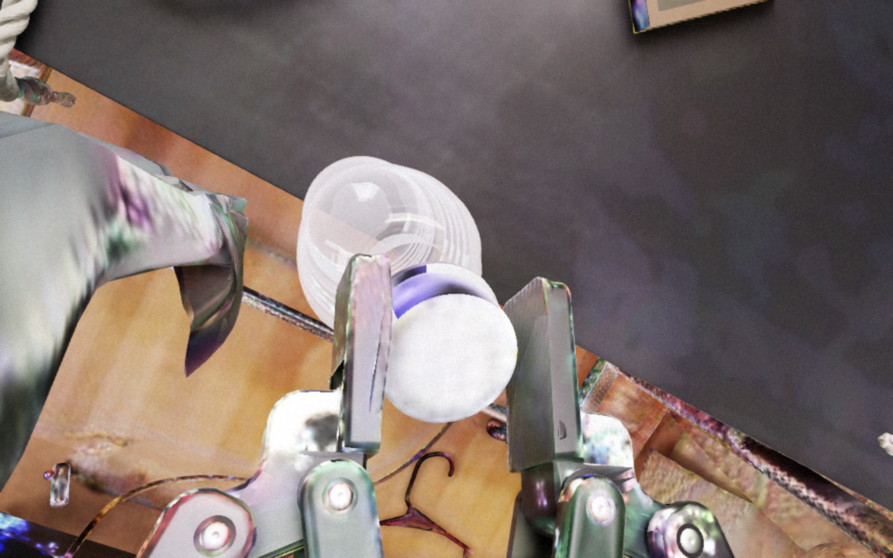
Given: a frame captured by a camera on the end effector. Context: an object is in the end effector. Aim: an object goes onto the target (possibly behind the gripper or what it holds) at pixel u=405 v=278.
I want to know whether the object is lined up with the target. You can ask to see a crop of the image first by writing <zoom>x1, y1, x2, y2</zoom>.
<zoom>260, 200, 520, 460</zoom>
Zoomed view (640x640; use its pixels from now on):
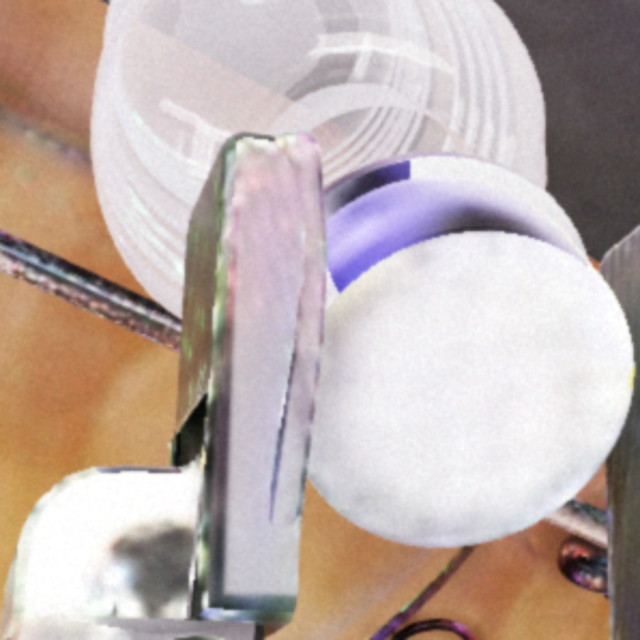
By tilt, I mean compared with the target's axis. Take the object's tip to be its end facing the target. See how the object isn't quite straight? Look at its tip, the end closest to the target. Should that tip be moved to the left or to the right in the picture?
Right
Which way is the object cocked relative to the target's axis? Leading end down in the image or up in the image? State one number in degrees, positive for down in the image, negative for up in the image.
-9
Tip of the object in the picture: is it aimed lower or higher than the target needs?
higher
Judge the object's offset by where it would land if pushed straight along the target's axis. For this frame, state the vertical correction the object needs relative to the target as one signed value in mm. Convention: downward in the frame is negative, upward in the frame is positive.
+3 mm
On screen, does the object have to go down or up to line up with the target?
Up
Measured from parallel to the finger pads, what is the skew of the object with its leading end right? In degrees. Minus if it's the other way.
0
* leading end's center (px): [422, 311]
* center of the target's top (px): [359, 192]
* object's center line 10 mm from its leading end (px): [445, 358]
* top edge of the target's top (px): [356, 35]
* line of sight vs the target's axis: 14°
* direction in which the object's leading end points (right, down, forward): [-0.23, -0.34, 0.91]
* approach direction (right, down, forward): [-0.20, -0.20, 0.96]
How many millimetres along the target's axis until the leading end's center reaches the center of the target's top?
Can't tell exactly when looking along the axis: about 38 to 57 mm. A look from the side would help.
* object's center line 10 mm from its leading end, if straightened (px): [442, 342]
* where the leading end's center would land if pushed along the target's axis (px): [361, 219]
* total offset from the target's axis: 3 mm
